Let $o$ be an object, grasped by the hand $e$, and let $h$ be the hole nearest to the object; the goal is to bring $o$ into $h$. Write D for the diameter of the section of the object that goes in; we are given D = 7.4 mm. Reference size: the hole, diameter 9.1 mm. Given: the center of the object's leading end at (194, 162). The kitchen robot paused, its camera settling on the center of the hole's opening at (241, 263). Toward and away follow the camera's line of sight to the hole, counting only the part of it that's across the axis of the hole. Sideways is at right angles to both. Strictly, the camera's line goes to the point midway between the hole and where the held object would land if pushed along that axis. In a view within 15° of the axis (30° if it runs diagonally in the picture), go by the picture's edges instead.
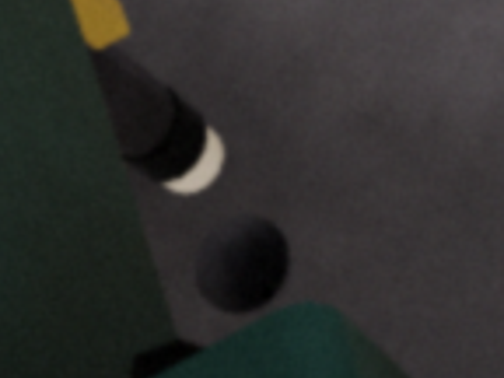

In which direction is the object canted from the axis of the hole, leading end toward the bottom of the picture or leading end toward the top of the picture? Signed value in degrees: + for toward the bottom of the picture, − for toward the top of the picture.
1

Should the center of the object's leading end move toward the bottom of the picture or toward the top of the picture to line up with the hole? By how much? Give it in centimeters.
0.5 cm down

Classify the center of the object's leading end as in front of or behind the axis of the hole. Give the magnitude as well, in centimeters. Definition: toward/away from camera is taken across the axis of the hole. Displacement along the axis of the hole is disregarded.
0.4 cm behind

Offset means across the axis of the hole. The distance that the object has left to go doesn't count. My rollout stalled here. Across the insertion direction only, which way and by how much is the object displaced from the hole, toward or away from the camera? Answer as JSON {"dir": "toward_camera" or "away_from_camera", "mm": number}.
{"dir": "away_from_camera", "mm": 4}
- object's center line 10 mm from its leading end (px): (140, 120)
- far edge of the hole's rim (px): (205, 236)
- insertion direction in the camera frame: [0.54, 0.43, 0.72]
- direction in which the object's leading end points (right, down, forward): [0.55, 0.45, 0.71]
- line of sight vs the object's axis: 34°
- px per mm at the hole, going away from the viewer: 10.0
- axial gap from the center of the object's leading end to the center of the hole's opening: 1.0 cm
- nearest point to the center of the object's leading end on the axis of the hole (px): (191, 227)
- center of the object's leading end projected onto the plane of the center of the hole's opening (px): (244, 200)
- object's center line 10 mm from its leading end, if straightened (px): (141, 122)
